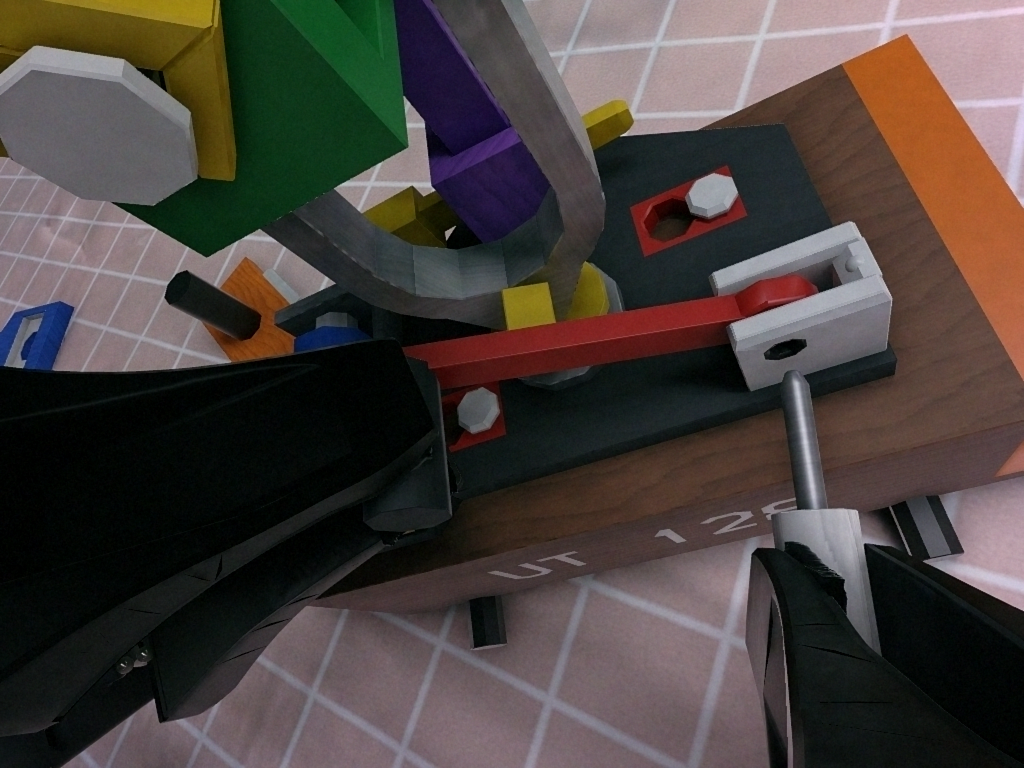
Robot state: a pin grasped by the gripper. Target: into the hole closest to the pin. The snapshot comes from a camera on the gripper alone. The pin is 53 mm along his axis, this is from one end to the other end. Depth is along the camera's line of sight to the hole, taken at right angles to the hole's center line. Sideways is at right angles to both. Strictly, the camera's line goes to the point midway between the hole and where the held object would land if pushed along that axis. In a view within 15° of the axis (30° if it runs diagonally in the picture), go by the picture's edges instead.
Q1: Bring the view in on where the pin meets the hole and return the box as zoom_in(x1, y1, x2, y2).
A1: zoom_in(710, 310, 950, 550)
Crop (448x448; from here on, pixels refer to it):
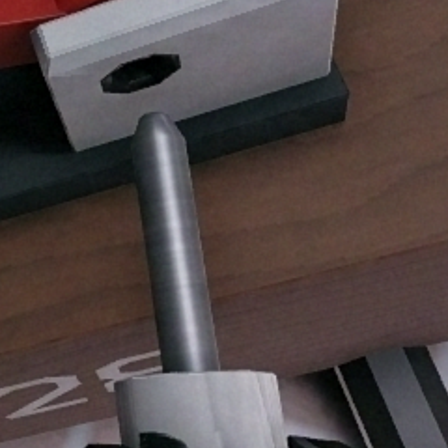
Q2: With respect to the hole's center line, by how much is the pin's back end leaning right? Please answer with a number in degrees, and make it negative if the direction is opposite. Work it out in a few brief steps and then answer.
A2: Leading end at [153, 114]
30 mm back along its center line: [198, 418]
If it were straight, that would be at [266, 406]
The difference has a component of 70.1 px left
At about 11.8 px/mm, that's 70.1 / 11.8 = 5.9 mm
Its back end leans asin(5.9 / 30) = 11° that way, so its leading end points right
Answer: -11
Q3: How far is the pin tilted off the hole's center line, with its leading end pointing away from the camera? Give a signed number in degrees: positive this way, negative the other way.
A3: -6
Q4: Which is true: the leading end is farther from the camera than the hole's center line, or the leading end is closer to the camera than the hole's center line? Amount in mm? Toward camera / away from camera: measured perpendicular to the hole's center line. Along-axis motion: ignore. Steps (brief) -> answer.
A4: Leading end at [153, 114], hole at [140, 73]
Gap along the axis ≈ 5.7 mm
Pushed straight in, it lands at [134, 66]
Its miss has a component of 9.1 px closer to the camera
Scale that way ≈ 3.89 px/mm
Offset = 9.1 / 3.89 = 2.3 mm
Answer: Closer, 2.3 mm
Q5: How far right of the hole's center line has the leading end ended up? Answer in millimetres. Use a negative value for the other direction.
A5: -0.2
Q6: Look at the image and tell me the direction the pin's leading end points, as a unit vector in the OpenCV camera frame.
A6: [-0.02, -0.96, 0.28]
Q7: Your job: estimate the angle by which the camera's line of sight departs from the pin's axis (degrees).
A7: 75°
